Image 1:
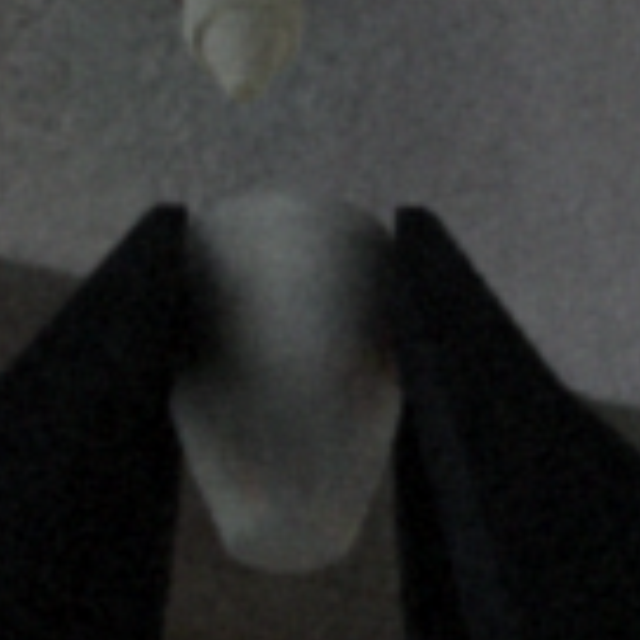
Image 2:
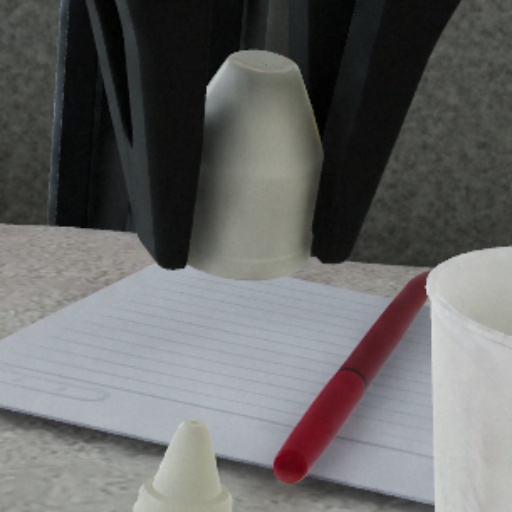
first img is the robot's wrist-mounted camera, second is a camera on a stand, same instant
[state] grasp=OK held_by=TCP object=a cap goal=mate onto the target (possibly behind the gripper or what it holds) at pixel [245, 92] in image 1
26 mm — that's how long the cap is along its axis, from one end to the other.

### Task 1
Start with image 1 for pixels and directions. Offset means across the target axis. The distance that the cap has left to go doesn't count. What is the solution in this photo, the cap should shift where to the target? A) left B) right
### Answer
A
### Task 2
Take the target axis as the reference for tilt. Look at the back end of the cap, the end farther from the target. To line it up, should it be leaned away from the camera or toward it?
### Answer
Toward it
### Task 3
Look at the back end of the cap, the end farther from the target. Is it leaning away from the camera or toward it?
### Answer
Away
